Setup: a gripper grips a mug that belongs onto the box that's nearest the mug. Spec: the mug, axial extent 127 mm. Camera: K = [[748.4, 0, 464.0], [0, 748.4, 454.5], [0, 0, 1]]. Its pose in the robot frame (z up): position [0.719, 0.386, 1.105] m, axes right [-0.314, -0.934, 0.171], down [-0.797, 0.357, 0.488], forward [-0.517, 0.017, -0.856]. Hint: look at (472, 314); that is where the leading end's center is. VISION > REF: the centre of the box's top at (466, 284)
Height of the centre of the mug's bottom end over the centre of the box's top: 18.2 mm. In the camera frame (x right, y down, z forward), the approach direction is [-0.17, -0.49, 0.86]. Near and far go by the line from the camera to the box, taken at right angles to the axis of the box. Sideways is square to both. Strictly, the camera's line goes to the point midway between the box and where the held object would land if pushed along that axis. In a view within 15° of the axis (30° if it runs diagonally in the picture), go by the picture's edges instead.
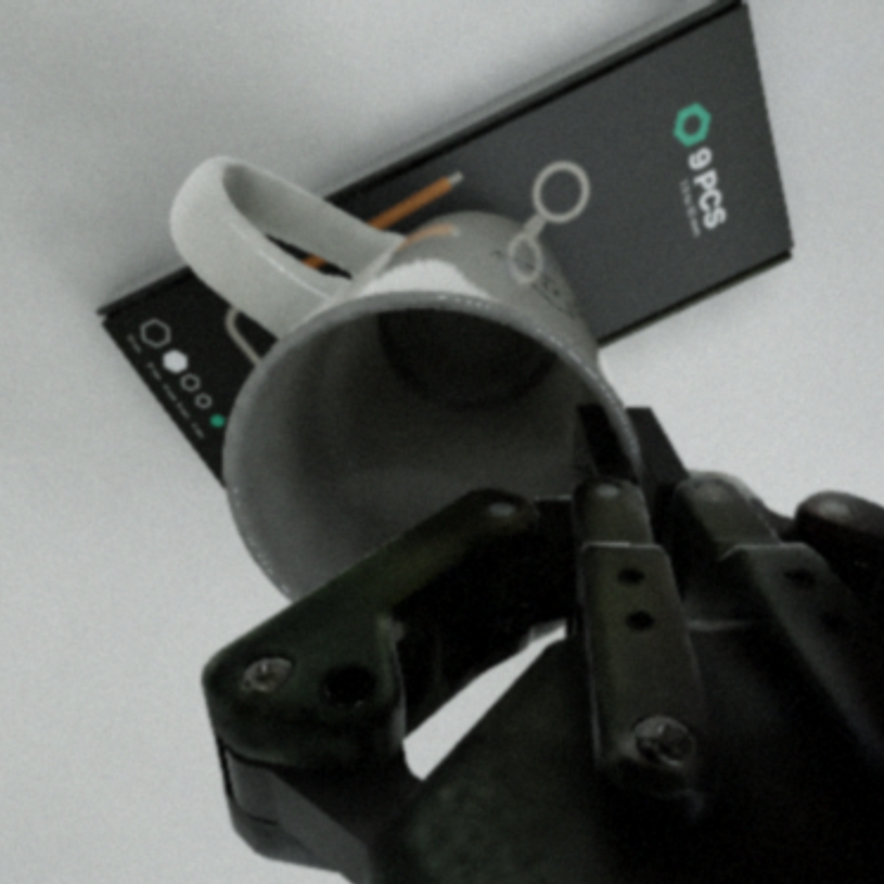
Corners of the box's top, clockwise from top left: (97, 323), (750, 0), (795, 248), (238, 511)
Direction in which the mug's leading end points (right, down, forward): [0.08, -0.46, 0.89]
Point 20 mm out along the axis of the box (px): (476, 300)
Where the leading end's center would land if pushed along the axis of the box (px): (463, 298)
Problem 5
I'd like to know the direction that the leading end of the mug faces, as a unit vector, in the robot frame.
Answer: [-0.12, -0.22, -0.97]
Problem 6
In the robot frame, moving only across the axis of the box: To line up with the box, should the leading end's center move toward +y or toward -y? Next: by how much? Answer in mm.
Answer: -y, 3 mm
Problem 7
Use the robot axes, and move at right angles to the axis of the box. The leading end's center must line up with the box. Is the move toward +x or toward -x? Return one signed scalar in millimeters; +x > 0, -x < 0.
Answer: +5
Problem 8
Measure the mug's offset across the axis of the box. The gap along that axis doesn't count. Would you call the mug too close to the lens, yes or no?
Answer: No
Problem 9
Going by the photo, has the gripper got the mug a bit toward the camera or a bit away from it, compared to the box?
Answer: A bit away from the camera, 4 mm.
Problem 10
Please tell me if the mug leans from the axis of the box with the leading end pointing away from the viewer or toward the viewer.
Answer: Away
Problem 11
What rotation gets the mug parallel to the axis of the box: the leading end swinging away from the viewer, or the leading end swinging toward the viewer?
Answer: Toward
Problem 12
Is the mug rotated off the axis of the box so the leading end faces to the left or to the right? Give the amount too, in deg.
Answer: Right, 11°
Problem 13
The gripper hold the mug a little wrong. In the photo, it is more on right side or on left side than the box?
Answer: Left side
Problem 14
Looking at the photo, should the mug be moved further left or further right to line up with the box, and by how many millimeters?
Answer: Further right, 4 mm
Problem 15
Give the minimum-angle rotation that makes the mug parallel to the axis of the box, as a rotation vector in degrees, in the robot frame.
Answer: [13, -7, 0]
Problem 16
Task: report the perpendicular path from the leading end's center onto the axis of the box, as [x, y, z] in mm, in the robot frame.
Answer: [4.8, -2.9, 0.0]
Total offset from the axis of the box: 6 mm
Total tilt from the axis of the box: 14°
